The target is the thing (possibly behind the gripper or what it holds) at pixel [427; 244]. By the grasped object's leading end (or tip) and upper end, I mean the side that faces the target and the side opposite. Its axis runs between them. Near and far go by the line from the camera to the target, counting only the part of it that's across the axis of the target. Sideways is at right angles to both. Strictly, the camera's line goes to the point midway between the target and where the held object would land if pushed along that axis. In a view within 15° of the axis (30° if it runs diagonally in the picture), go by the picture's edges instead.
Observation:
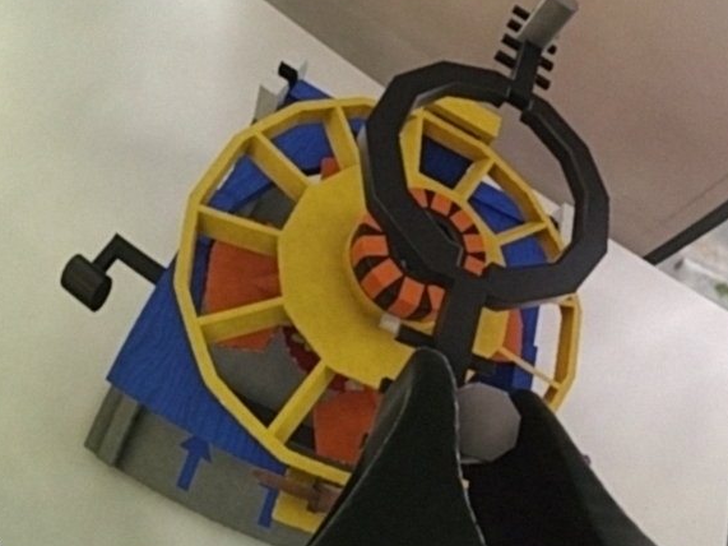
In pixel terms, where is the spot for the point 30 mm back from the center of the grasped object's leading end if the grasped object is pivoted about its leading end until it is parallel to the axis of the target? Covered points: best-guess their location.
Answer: [541, 124]
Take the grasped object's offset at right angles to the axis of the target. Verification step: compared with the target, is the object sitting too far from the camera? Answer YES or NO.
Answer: NO
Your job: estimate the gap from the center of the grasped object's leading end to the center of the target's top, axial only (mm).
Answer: 73 mm
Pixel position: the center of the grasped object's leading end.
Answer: [489, 180]
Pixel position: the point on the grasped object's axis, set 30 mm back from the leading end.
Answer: [541, 125]
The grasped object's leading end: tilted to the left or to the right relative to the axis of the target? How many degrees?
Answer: 0°
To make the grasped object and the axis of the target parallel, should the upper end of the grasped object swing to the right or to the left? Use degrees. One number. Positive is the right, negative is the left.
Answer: 0
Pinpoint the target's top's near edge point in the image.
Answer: [386, 288]
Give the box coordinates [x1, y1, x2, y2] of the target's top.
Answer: [363, 186, 487, 308]
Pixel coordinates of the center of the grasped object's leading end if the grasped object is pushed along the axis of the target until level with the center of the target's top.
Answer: [410, 264]
